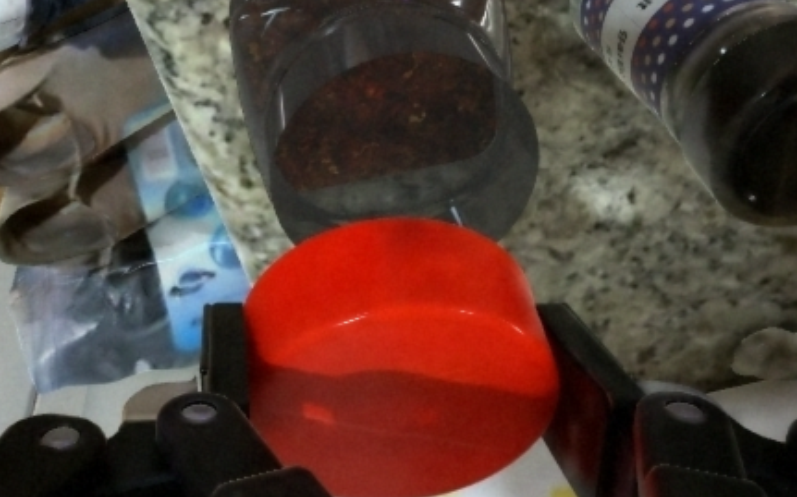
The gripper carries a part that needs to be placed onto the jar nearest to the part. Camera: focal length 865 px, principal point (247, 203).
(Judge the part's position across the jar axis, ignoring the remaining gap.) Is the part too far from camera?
Yes
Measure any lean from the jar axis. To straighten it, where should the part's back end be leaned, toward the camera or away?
It should be leaned toward the camera.
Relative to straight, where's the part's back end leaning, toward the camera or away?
It's leaning away from the camera.
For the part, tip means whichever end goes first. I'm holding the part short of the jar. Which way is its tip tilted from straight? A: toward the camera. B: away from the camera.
A
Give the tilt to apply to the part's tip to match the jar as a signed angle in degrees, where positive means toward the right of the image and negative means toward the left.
-2.1°
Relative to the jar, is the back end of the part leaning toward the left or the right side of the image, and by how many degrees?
Toward the left side, 2.1 degrees
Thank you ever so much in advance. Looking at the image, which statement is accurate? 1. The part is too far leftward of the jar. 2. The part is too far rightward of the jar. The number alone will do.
1
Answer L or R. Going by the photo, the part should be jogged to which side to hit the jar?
R
